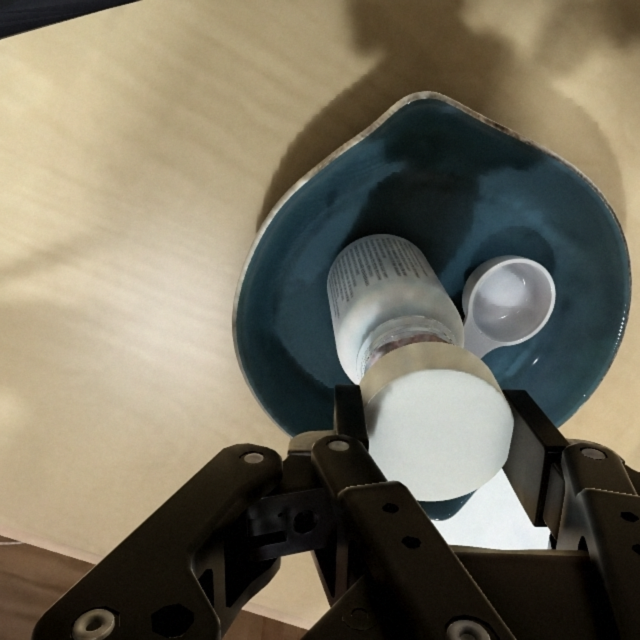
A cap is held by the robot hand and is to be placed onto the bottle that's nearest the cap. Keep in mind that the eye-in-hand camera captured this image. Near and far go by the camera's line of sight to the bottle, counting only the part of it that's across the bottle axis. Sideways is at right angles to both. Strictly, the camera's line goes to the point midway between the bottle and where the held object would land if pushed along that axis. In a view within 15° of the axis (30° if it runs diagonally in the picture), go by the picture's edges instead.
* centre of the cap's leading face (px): x=426, y=407
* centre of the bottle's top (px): x=415, y=379
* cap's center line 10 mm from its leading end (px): x=431, y=425
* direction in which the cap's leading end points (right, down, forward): [0.02, -0.38, 0.92]
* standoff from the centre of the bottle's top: 28.0 mm
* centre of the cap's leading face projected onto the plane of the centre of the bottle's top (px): x=408, y=358
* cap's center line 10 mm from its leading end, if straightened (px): x=433, y=428
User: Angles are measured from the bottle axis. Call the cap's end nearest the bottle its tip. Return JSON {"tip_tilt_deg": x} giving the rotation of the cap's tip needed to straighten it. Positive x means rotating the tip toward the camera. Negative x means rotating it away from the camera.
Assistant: {"tip_tilt_deg": 6}
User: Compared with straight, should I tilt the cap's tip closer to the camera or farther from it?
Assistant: Closer to the camera.
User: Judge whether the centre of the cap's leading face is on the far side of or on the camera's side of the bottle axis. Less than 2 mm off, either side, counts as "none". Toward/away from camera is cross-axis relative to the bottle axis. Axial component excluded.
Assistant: camera's side
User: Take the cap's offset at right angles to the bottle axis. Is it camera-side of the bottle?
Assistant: Yes.
